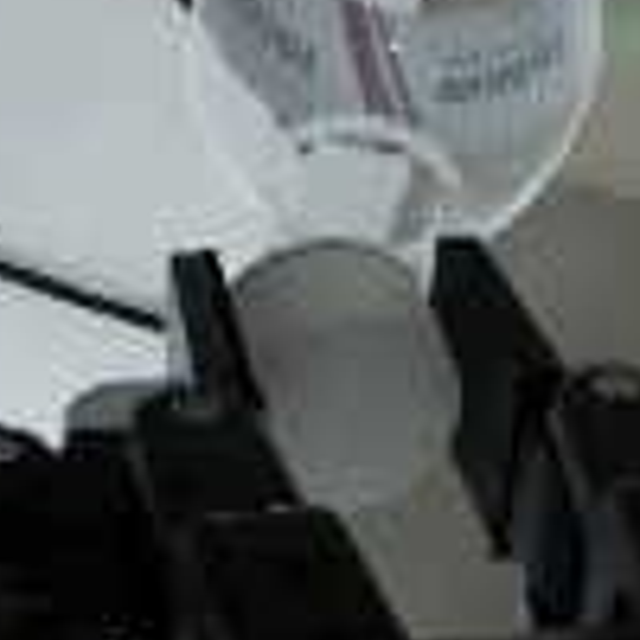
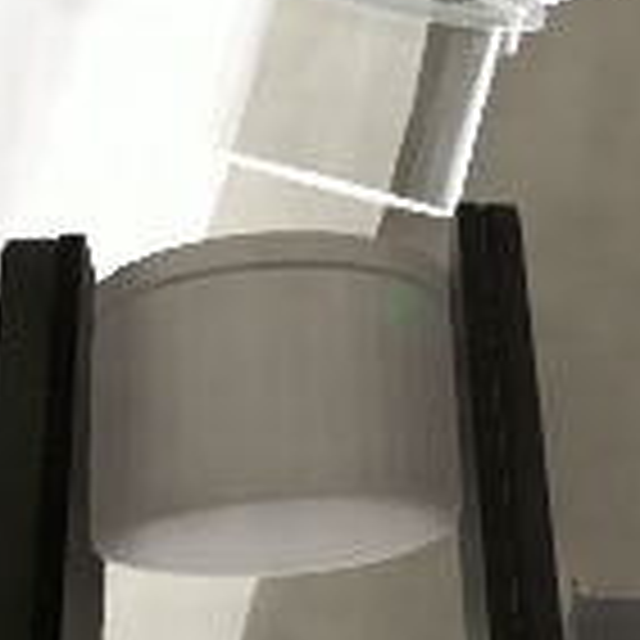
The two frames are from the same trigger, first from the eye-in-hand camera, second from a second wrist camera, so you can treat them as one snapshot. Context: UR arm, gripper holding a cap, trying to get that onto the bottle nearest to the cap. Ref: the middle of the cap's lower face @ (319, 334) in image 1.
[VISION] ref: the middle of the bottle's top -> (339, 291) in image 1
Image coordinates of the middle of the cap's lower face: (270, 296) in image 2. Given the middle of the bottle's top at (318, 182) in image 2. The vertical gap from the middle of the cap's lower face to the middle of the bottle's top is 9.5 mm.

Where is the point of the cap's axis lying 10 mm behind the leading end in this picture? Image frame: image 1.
(334, 381)
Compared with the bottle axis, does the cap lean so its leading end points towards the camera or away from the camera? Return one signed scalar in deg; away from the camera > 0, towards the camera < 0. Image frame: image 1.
22
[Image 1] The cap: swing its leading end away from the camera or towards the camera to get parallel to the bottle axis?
towards
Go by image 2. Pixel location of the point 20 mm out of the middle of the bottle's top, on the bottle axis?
(250, 434)
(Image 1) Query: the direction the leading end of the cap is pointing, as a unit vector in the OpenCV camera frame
[-0.04, -0.40, 0.91]
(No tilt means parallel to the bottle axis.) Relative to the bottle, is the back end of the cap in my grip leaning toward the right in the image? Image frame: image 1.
Yes
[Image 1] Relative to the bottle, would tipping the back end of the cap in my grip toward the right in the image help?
No
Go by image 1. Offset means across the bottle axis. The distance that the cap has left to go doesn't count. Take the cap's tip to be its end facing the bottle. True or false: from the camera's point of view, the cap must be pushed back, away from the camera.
True
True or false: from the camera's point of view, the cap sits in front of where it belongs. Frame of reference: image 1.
True
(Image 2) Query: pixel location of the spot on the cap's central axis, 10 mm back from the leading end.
(274, 426)
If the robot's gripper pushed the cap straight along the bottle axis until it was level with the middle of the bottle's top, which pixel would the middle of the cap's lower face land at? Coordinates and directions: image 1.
(332, 275)
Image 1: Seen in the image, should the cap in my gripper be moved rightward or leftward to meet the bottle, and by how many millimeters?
Rightward, 1.2 mm
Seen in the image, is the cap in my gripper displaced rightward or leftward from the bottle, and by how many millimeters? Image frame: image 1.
Leftward, 1.2 mm
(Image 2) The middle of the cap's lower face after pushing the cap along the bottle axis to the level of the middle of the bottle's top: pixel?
(303, 177)
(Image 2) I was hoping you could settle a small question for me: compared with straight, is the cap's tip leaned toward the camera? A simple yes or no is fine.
No
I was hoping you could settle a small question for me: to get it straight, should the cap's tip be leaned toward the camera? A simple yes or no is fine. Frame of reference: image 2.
Yes
